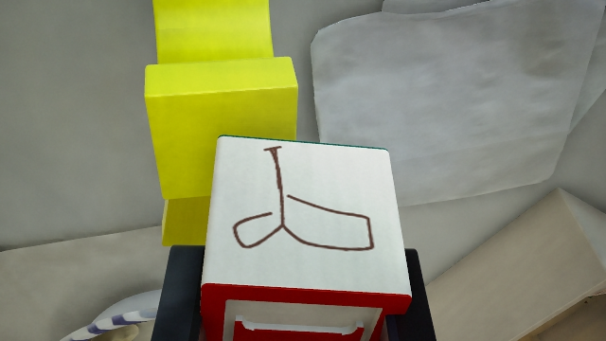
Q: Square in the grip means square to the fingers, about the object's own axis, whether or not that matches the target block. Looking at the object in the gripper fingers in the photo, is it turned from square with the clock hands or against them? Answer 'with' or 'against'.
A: with
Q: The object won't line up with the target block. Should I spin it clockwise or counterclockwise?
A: Spin it 5.2° counterclockwise.
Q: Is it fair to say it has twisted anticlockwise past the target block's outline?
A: No
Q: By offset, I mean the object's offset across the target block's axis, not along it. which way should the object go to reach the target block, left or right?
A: left
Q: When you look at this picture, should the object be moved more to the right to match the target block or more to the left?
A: left
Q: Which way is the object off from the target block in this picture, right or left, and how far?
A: Right, 11.8 mm
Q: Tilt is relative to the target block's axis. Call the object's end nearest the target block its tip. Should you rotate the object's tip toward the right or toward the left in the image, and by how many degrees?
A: Toward the left, 7.6°
